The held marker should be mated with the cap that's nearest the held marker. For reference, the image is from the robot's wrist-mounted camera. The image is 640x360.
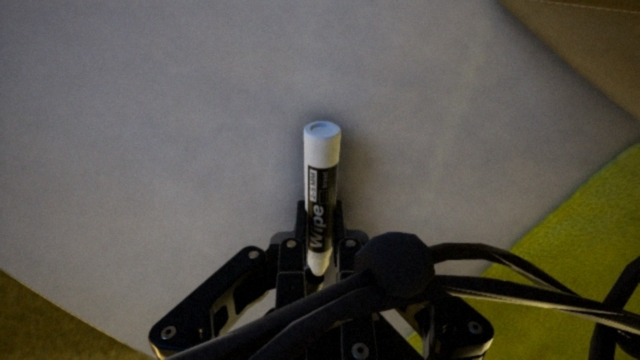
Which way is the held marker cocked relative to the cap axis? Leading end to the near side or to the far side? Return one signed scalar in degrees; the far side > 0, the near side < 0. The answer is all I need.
+10
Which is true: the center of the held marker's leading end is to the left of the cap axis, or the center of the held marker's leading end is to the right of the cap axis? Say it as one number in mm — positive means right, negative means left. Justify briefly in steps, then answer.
Leading end at [318, 271], cap at [314, 276]
Gap along the axis ≈ 3.1 mm
Pushed straight in, it lands at [316, 274]
Its miss has a component of 1.8 px right
Scale that way ≈ 1.45 px/mm
Offset = 1.8 / 1.45 = 1.2 mm
=> +1.2
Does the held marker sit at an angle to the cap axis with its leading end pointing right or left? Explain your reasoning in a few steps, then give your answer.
Leading end at [318, 271]
50 mm back along its center line: [319, 217]
If it were straight, that would be at [341, 215]
The difference has a component of 19.1 px left
At about 1.64 px/mm, that's 19.1 / 1.64 = 11.6 mm
Its tail end leans asin(11.6 / 50) = 13° that way, so its leading end points right
=> Right
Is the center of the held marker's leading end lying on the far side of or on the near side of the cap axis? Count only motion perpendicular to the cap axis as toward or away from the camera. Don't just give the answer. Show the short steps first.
Leading end at [318, 271], cap at [314, 276]
Gap along the axis ≈ 3.1 mm
Pushed straight in, it lands at [316, 274]
Its miss has a component of 2.8 px to the far side
Scale that way ≈ 1.05 px/mm
Offset = 2.8 / 1.05 = 2.7 mm
=> Far side
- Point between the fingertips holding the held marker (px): [319, 212]
